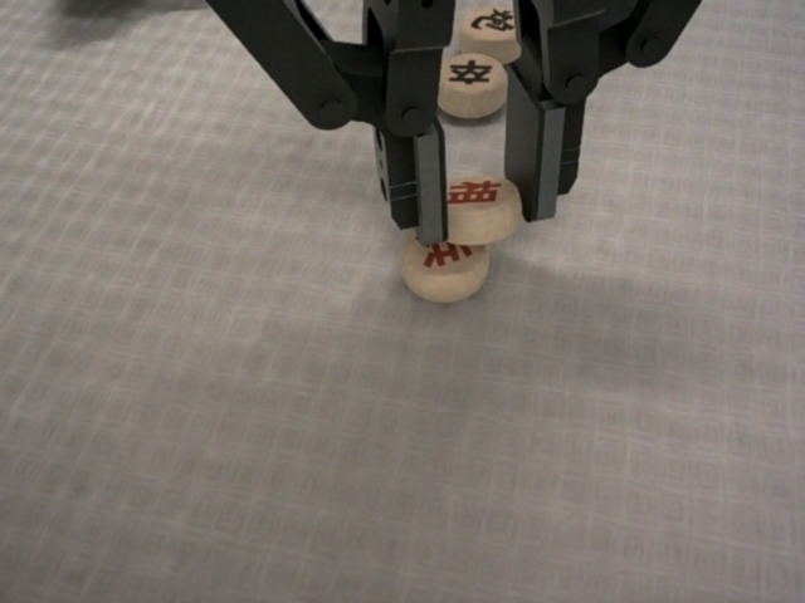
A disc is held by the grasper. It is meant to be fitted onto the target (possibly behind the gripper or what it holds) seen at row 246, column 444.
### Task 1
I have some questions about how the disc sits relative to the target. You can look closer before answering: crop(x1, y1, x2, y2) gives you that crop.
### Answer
crop(310, 120, 550, 360)
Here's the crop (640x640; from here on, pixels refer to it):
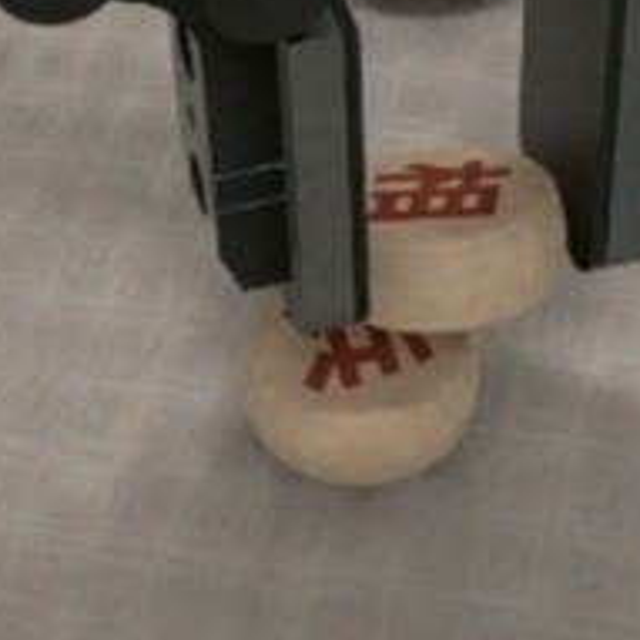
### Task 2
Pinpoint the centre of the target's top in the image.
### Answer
[358, 337]
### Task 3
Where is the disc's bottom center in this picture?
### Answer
[448, 286]
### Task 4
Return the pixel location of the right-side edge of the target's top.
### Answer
[472, 334]
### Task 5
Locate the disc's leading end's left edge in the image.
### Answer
[334, 297]
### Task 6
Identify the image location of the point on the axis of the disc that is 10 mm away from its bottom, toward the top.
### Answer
[439, 196]
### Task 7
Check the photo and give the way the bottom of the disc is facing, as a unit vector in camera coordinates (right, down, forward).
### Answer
[0.13, 0.86, 0.49]
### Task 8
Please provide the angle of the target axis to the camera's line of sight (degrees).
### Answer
46°
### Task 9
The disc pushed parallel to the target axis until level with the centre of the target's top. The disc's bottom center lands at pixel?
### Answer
[448, 319]
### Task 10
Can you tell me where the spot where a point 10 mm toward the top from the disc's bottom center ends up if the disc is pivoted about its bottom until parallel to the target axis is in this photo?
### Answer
[448, 213]
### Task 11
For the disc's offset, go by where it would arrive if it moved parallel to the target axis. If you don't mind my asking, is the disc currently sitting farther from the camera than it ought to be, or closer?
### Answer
farther
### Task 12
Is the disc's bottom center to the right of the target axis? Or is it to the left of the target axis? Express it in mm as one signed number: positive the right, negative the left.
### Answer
9
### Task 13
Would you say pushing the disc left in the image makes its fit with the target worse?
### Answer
No
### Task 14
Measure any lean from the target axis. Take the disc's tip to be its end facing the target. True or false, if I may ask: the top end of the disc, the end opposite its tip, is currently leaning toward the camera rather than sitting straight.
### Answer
False
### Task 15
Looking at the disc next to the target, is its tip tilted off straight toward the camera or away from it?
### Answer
Its tip is tilted off toward the camera.
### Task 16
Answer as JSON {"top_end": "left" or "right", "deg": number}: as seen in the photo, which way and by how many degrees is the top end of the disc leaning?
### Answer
{"top_end": "left", "deg": 5}
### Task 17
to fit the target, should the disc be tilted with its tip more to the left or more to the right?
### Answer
left
